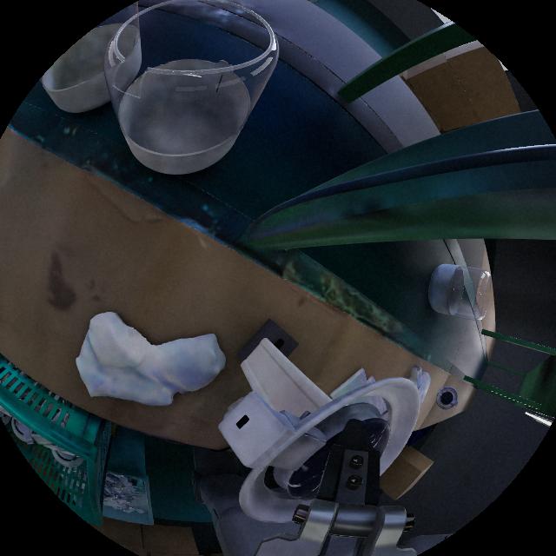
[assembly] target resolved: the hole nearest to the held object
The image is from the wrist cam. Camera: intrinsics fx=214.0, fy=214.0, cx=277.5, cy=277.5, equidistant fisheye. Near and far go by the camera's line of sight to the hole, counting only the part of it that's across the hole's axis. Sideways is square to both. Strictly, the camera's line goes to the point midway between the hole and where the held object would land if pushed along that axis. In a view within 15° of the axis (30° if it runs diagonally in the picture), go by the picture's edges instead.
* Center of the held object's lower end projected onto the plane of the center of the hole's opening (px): [252, 350]
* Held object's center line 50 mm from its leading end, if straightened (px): [268, 371]
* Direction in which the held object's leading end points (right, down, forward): [-0.37, -0.07, 0.93]
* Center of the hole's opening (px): [269, 354]
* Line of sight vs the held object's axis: 28°
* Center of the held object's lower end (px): [254, 353]
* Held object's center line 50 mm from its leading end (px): [266, 370]
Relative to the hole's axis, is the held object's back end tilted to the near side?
Yes
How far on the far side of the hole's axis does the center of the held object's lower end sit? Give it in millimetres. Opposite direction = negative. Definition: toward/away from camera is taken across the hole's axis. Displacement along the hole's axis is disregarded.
-22.4
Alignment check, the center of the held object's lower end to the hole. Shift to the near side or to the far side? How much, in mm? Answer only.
Far side, 22.4 mm
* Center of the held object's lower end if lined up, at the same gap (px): [272, 356]
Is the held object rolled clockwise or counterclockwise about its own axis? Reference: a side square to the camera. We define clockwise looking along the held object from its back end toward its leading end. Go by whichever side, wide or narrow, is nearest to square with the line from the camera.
Counterclockwise
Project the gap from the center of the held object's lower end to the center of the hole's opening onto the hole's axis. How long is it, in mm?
Hard to tell from this far: roughly 0 to 22 mm. A closer look would help.
